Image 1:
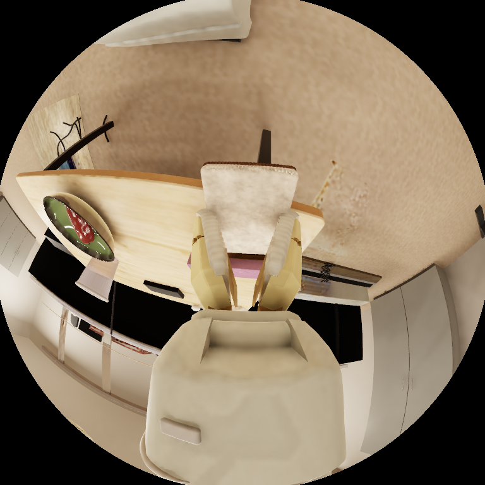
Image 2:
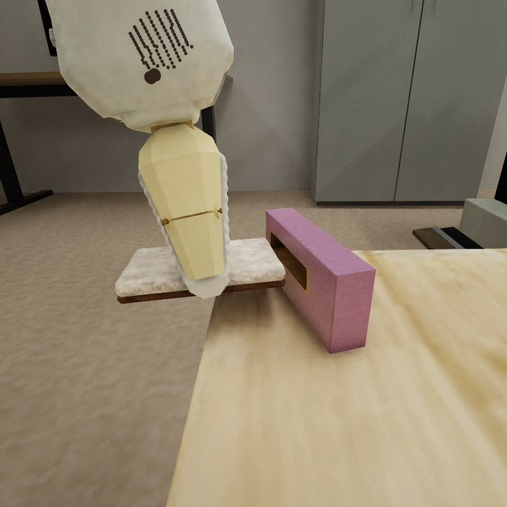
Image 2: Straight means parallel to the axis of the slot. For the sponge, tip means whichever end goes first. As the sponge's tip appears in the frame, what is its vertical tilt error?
Tip tilted down
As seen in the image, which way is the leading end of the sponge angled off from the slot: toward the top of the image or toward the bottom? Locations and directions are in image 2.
bottom
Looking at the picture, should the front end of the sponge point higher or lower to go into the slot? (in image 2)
higher
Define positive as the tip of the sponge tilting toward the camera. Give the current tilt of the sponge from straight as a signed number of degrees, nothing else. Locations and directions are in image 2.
7
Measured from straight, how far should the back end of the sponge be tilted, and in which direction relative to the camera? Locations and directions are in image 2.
7°, toward the camera
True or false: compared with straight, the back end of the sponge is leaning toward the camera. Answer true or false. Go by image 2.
false
